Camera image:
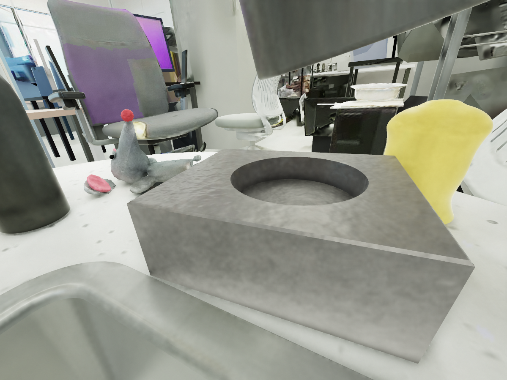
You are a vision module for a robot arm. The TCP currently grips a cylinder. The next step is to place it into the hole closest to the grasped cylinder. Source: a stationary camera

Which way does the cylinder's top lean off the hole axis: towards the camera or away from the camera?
Towards
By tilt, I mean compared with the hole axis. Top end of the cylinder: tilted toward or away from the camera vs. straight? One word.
toward
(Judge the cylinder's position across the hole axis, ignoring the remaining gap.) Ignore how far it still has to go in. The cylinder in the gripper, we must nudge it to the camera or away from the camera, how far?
Away from the camera, 13.7 mm.
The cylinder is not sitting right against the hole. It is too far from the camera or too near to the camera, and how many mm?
Too near to the camera, by 13.7 mm.
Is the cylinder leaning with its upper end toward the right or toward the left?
Its upper end is leaning toward the left.
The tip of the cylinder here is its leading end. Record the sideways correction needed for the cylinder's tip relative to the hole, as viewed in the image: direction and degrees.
Left, 13°
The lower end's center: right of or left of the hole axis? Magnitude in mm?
12.5 mm right
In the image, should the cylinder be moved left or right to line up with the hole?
Left
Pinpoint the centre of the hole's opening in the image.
(294, 174)
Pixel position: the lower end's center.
(358, 44)
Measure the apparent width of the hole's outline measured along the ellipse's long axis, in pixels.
138
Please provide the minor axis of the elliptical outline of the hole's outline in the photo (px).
49
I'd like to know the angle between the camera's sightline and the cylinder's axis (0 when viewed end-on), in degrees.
89
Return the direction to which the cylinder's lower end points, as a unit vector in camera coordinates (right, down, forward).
[0.31, 0.83, 0.46]
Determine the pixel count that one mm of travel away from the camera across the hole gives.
1.0
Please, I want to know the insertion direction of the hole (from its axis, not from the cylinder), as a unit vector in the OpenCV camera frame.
[0.06, 0.89, 0.46]
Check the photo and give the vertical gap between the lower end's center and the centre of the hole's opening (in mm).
34.8
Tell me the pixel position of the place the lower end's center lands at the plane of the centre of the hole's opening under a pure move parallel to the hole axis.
(334, 194)
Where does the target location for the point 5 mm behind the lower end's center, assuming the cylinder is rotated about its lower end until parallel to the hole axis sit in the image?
(363, 13)
